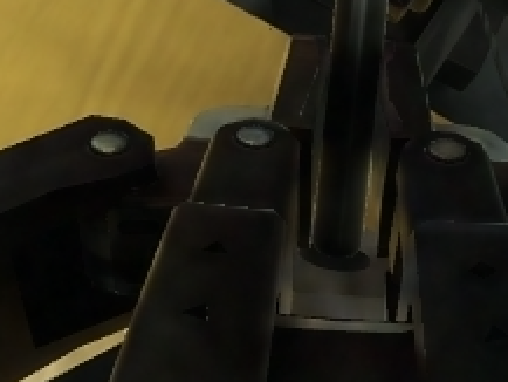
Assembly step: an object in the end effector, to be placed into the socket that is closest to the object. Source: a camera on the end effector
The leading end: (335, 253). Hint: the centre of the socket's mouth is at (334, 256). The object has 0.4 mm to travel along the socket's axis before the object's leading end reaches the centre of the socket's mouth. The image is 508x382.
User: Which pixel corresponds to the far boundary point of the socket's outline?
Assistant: (336, 243)
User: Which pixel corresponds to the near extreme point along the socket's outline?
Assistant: (332, 270)
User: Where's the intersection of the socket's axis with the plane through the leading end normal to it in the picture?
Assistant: (335, 254)
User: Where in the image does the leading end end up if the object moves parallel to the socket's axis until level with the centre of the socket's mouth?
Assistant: (335, 255)
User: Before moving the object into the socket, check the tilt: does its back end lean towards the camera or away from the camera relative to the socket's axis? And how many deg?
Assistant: 0°
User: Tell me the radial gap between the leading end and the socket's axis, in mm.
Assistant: 0.7 mm
